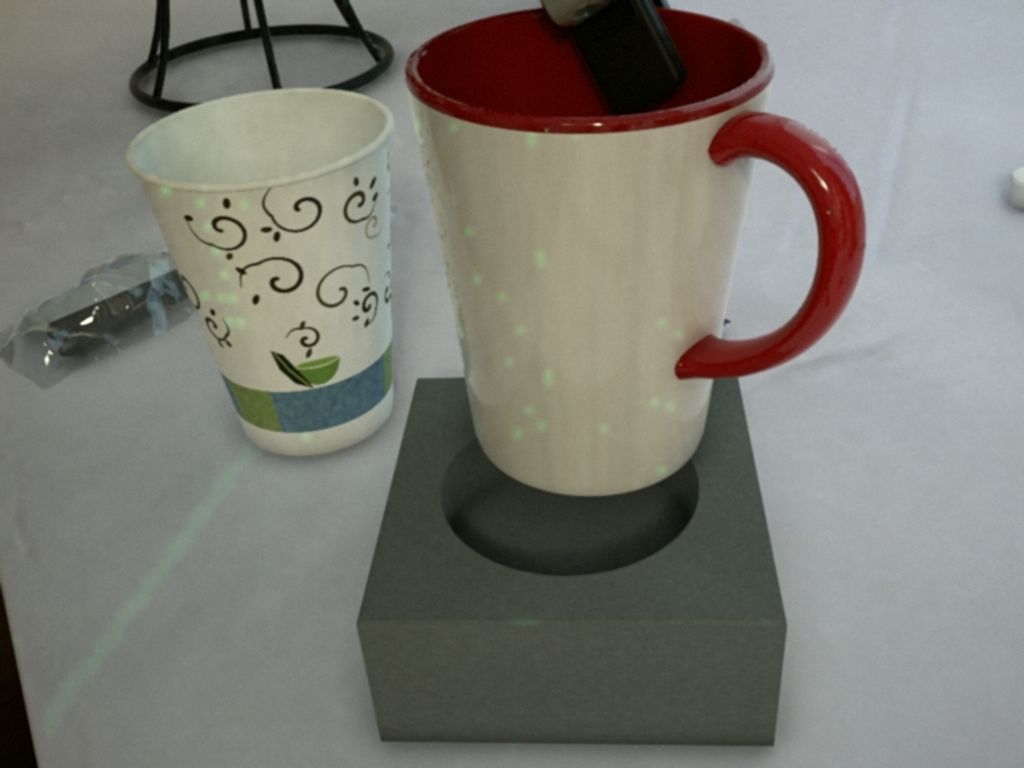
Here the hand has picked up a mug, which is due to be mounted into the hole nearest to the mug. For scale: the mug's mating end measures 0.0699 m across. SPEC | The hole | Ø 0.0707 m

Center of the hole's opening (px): (568,484)
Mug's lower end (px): (588,424)
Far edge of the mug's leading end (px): (585,362)
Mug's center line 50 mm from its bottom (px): (587,274)
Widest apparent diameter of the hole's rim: 259 px
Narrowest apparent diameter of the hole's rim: 166 px
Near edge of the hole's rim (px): (570,575)
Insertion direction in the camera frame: [0.07, 0.83, 0.56]
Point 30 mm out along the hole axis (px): (564,394)
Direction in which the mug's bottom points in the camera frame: [0.04, 0.82, 0.57]
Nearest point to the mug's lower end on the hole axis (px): (568,480)
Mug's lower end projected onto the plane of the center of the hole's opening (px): (588,428)
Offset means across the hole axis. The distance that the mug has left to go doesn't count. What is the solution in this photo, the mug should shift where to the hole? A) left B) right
A
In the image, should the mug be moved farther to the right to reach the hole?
No
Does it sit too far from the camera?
Yes.
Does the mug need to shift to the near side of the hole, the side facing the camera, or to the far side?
near
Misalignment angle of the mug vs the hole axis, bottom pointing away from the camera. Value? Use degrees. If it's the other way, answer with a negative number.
1
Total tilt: 1°
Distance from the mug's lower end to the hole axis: 26 mm
